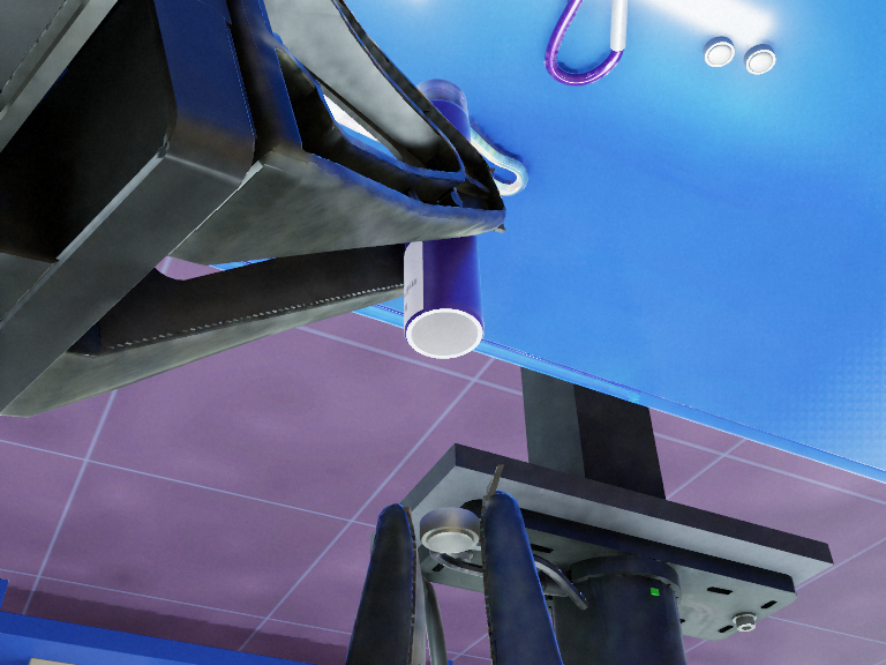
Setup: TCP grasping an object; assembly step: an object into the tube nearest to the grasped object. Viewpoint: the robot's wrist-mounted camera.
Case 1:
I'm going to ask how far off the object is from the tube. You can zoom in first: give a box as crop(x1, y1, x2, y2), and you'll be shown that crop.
crop(280, 260, 640, 620)
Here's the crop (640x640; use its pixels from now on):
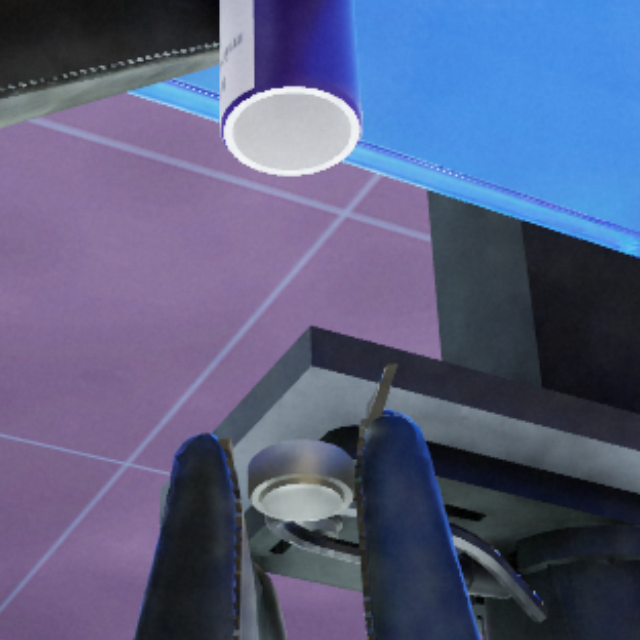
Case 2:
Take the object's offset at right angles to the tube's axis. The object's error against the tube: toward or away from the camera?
Away
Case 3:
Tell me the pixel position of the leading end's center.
[301, 464]
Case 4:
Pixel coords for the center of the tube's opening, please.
[292, 131]
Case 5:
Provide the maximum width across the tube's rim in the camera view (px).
119 px
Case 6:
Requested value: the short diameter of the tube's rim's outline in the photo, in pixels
76 px
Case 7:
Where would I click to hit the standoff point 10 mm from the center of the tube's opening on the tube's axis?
[293, 220]
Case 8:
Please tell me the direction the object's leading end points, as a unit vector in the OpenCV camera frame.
[-0.02, -0.77, 0.64]
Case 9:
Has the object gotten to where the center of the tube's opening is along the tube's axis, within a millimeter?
no
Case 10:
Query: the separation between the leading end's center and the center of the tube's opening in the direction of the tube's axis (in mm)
29.9 mm
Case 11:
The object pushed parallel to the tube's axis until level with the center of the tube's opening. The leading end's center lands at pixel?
[295, 177]
